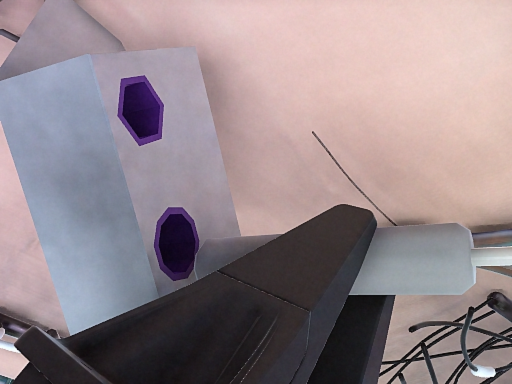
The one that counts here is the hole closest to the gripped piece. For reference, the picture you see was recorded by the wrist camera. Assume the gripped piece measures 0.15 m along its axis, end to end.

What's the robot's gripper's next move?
Shift the gripped piece 7.2 mm toward the top of the picture and 5.4 mm to the near side. Then slide it straight in.
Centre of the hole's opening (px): (178, 243)
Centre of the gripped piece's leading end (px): (206, 266)
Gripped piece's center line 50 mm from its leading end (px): (371, 260)
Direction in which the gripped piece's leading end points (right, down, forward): [-0.87, 0.10, 0.48]
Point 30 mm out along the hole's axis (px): (269, 236)
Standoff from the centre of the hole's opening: 5.9 mm
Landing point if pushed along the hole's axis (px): (189, 267)
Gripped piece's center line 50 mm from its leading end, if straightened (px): (372, 258)
